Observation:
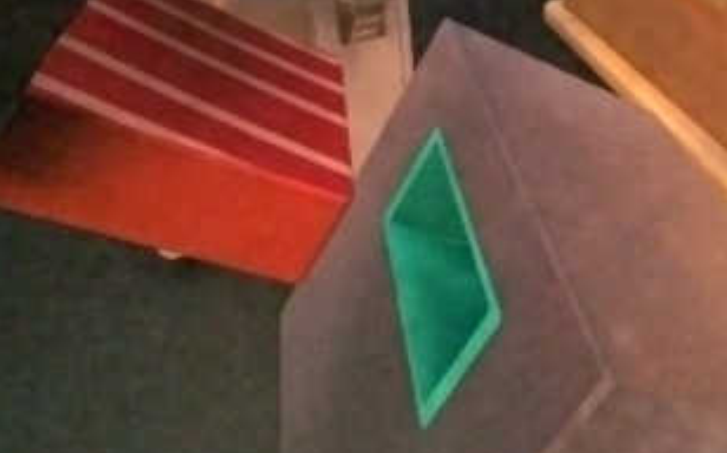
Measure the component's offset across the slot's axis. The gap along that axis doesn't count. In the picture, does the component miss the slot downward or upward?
It misses upward in the picture.
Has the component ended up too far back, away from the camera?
Yes
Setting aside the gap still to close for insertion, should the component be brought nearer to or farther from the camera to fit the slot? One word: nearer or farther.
nearer
